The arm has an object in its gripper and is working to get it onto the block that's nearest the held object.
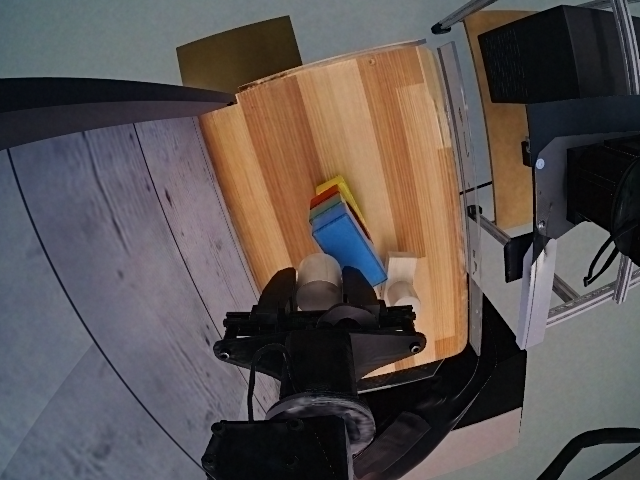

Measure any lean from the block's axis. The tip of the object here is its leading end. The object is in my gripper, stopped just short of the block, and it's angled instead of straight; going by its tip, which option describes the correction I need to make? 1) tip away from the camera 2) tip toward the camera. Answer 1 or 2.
1
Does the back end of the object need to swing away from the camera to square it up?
No
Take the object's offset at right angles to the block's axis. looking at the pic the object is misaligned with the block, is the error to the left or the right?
to the left
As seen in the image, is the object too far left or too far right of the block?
Too far left
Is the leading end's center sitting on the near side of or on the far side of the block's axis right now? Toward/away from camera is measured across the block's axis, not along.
far side
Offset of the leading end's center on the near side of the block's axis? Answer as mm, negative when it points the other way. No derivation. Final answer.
-2.1
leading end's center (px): (319, 270)
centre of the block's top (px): (351, 258)
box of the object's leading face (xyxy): [298, 252, 340, 287]
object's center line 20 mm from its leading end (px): (319, 288)
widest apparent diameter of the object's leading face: 42 px
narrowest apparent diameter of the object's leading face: 35 px
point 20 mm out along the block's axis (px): (354, 271)
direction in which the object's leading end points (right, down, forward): [0.00, -0.48, 0.88]
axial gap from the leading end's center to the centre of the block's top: 10.2 mm
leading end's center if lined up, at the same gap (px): (352, 265)
